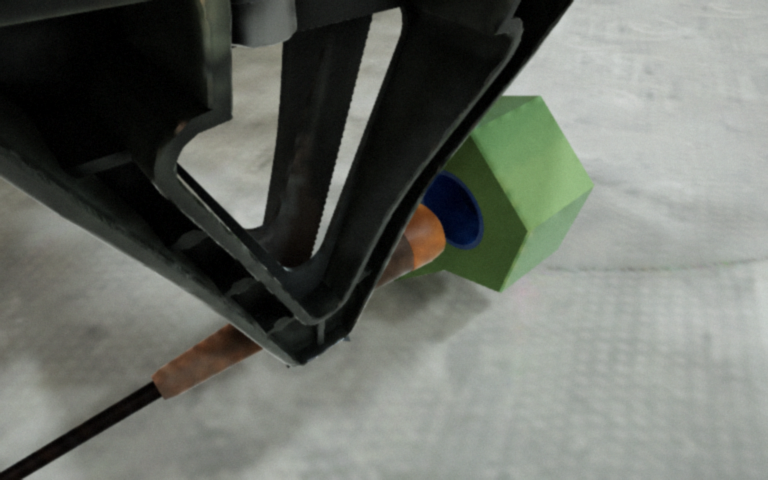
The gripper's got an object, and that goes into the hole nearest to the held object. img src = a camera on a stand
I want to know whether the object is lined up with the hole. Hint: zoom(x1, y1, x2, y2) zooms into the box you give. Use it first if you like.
zoom(380, 120, 530, 270)
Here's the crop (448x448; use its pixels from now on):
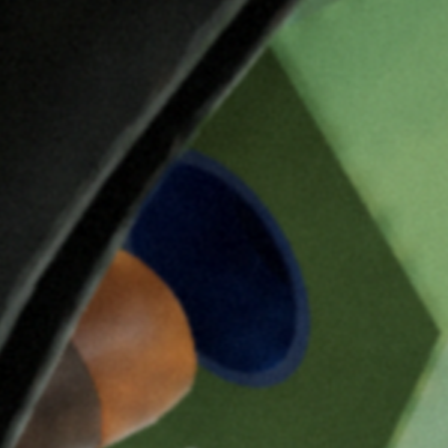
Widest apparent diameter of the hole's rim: 234 px
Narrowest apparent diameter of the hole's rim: 134 px
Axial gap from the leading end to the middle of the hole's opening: 7.6 mm
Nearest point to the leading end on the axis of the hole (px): (137, 313)
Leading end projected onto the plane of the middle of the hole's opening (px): (224, 270)
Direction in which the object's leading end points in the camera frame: [0.78, -0.45, 0.44]
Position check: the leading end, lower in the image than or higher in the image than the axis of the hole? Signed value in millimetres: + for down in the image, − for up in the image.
0.7
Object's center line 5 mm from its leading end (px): (102, 344)
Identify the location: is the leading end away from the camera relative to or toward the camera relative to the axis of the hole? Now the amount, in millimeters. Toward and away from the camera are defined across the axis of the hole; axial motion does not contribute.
Toward, 1.7 mm
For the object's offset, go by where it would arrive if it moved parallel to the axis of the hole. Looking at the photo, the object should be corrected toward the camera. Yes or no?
No
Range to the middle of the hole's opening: 11.3 cm
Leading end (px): (152, 314)
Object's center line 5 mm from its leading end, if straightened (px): (103, 345)
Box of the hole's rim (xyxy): [128, 161, 296, 372]
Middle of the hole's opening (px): (208, 269)
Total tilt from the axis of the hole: 1°
